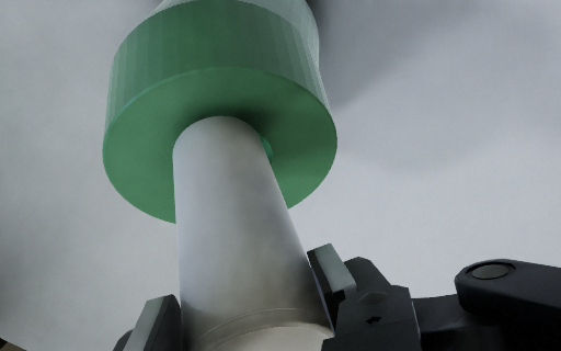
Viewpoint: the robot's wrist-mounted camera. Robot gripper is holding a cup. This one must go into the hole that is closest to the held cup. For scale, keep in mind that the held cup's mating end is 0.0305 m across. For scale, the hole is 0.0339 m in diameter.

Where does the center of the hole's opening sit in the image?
[223, 161]

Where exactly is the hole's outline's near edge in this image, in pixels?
[220, 125]

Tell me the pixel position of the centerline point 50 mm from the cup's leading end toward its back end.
[244, 272]

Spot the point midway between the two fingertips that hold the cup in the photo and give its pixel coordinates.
[252, 300]

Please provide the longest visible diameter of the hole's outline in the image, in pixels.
100 px

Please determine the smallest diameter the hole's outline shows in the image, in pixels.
67 px

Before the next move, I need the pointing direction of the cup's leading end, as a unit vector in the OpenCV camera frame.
[-0.22, -0.64, 0.74]

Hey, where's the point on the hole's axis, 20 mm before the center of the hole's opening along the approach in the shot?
[228, 207]

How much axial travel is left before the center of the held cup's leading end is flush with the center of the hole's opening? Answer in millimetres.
5.9 mm

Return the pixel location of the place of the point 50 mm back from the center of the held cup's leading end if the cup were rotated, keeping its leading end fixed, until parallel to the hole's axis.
[230, 291]

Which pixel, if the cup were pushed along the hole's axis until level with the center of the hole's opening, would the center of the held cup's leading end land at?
[216, 139]

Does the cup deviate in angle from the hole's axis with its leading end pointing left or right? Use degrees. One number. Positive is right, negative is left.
-4.4

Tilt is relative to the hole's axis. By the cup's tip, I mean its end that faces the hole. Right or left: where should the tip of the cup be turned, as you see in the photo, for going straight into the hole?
right

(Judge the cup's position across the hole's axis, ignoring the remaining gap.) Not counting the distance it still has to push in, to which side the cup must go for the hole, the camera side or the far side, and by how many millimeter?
To the far side, 11.0 mm.

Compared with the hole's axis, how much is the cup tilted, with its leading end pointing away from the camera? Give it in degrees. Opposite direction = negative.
8.3

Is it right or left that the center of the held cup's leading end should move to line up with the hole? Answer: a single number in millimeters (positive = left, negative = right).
-1.7
